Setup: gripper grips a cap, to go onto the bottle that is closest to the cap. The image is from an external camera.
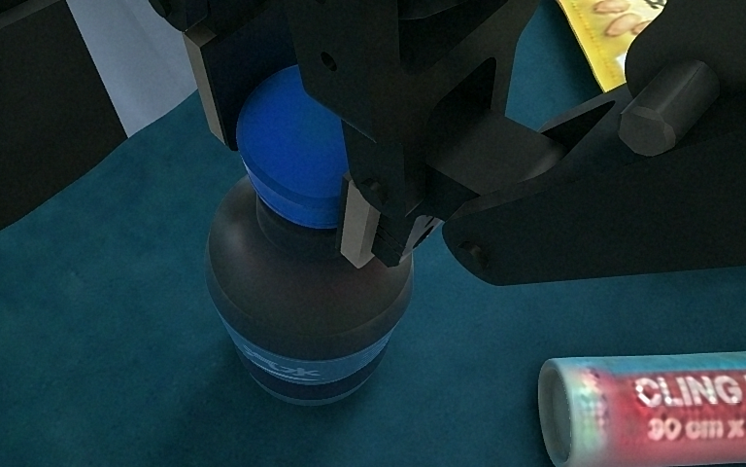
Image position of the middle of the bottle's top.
(316, 179)

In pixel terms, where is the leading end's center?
(321, 158)

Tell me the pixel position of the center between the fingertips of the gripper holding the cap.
(316, 161)

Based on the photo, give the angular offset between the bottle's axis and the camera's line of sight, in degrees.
30°

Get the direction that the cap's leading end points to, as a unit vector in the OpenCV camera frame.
[0.01, 0.31, 0.95]

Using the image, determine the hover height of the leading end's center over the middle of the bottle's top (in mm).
5 mm

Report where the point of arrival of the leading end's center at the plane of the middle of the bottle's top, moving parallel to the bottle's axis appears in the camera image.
(320, 170)

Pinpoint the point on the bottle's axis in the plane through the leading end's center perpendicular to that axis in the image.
(316, 167)

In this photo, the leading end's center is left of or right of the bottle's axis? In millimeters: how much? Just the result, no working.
right, 1 mm

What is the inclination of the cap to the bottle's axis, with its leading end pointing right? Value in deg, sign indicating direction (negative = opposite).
6

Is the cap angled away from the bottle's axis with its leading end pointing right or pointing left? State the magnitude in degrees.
right, 6°

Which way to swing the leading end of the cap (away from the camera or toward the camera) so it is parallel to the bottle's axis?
toward

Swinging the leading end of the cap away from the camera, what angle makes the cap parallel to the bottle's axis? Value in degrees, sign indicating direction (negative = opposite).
-8

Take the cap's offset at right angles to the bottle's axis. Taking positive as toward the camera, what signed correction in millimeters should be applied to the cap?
+2 mm

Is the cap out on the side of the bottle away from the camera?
Yes
